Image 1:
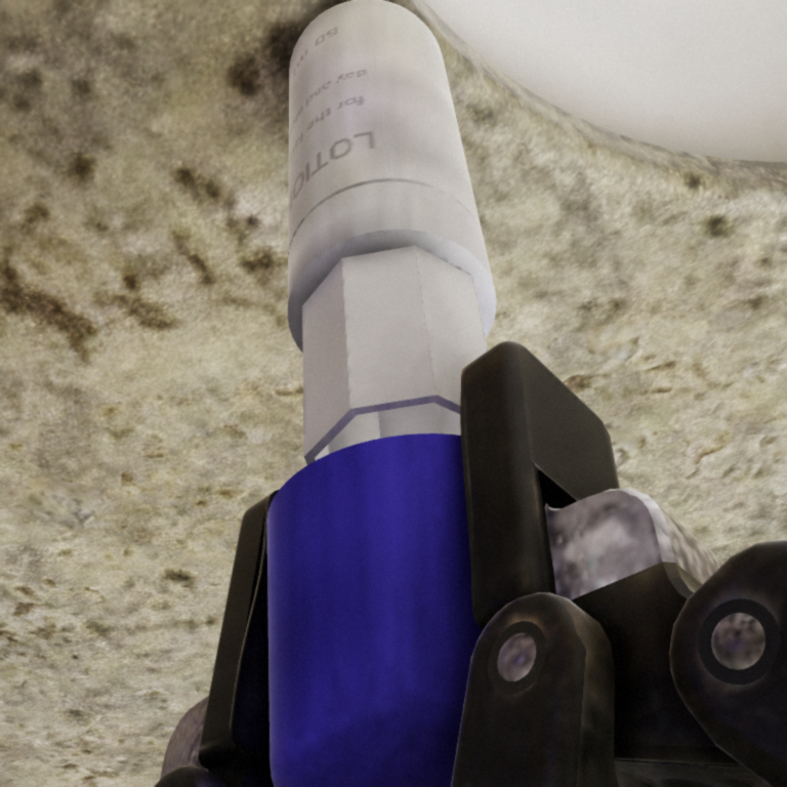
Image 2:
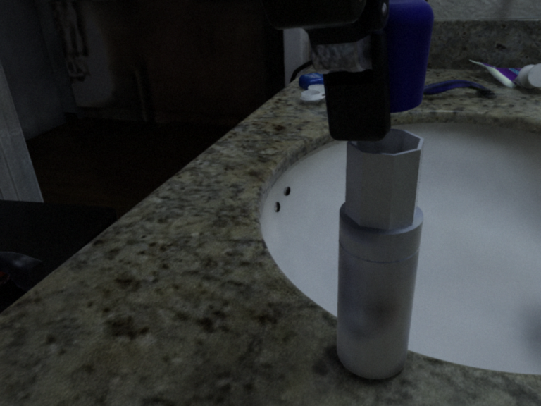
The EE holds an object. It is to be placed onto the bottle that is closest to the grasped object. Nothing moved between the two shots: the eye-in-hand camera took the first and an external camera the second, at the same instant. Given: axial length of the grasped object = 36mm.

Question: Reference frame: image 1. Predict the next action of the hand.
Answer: Swing the object's back end 5 degrees closer to the camera, pivoting on its leading end. Shift the object 9.0 mm farther from the camera. Then slide it straight on.
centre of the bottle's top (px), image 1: (409, 467)
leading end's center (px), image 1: (410, 519)
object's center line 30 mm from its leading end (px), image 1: (437, 760)
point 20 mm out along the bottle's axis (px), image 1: (422, 586)
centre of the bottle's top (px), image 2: (385, 140)
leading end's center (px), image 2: (375, 96)
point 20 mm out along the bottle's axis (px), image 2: (389, 90)
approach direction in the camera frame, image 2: [0.05, 0.88, 0.47]
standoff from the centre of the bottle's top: 15.6 mm
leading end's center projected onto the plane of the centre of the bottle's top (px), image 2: (373, 133)
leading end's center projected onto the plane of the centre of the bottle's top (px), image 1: (400, 427)
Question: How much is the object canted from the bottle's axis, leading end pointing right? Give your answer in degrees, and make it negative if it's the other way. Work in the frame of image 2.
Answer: -3
